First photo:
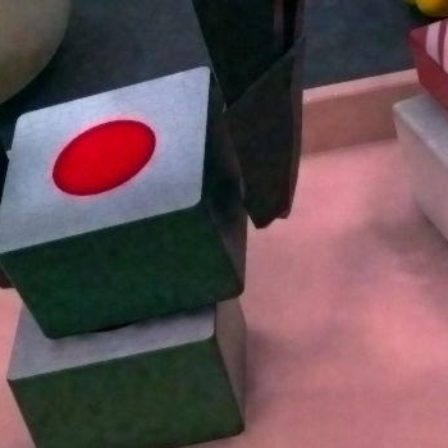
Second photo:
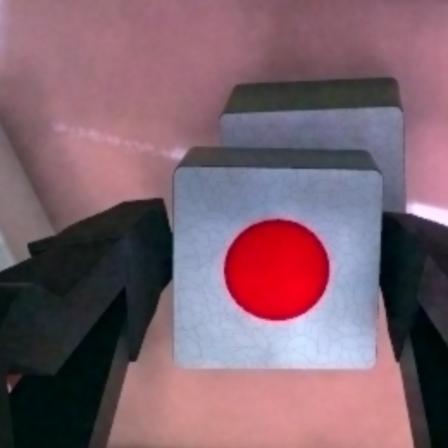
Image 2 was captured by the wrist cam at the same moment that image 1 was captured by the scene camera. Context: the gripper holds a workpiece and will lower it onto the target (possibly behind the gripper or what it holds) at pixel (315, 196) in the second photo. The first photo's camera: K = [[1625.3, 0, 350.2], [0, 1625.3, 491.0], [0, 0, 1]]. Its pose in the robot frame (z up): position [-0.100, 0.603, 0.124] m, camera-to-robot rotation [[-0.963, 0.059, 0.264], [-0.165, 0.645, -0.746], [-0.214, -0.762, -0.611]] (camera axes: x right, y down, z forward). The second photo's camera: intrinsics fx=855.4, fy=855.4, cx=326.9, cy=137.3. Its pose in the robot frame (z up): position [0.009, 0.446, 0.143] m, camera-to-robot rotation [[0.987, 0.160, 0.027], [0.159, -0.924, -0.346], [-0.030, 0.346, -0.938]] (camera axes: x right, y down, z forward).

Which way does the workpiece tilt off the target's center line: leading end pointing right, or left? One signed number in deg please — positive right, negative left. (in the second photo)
-3
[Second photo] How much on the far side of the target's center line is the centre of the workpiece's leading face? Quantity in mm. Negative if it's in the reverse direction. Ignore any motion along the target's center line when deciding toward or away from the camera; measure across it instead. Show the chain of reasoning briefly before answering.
The second photo: leading end at [278, 238], target at [315, 196]
The first photo: leading end at [151, 247], target at [115, 300]
Let g be the gap along the axis, d the offset away from the second photo's camera, and s the offset to the right in the second photo
s ≈ -6.2 mm
In the second photo it looks 9.1 mm out along the axis: 0.41 g + 0.91 d + 0.04 s = 9.1
In the first photo it looks 6.6 mm out along the axis: 0.88 g + 0.44 d + 0.21 s = 6.6
Solving: g = 5.0 mm, d = 8.0 mm
Answer: +8.0
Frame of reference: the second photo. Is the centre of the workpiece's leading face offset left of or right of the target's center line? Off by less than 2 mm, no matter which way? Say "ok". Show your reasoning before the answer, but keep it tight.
Leading end at [278, 238], target at [315, 196]
Gap along the axis ≈ 5.1 mm
Pushed straight on, it lands at [280, 227]
Its miss has a component of 30.5 px left
Scale that way ≈ 4.88 px/mm
Offset = 30.5 / 4.88 = 6.2 mm
Answer: left
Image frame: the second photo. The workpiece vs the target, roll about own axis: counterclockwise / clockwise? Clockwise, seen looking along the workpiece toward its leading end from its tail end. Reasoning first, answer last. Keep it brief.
Across its leading end, its midline runs from [186, 236] to [368, 239]
Matched to the target, that would run from [186, 244] to [368, 232]
So it's rolled about 5° clockwise
Answer: clockwise
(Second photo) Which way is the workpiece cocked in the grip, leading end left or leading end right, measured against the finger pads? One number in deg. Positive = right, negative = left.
0
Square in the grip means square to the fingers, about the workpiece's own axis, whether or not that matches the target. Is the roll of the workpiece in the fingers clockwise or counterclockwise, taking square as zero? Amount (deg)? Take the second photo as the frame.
0 deg
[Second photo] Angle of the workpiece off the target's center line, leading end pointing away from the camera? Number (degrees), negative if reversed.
+12
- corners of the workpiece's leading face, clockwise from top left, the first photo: [66, 203], [252, 156], [246, 298], [44, 344]
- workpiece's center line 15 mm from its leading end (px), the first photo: [118, 184]
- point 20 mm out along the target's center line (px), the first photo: [79, 201]
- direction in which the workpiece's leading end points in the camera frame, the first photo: [0.29, 0.61, 0.74]
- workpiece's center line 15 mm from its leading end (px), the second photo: [277, 260]
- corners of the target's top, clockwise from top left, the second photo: [216, 113], [404, 105], [408, 274], [233, 280]
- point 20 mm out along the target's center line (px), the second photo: [310, 241]
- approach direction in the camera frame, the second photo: [0.03, -0.35, 0.94]
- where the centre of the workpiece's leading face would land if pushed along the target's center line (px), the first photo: [159, 272]
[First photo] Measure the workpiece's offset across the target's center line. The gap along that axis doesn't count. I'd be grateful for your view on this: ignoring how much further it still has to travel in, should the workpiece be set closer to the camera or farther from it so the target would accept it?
closer
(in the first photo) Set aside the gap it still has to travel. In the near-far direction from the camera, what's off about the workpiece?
It's too far from the camera.
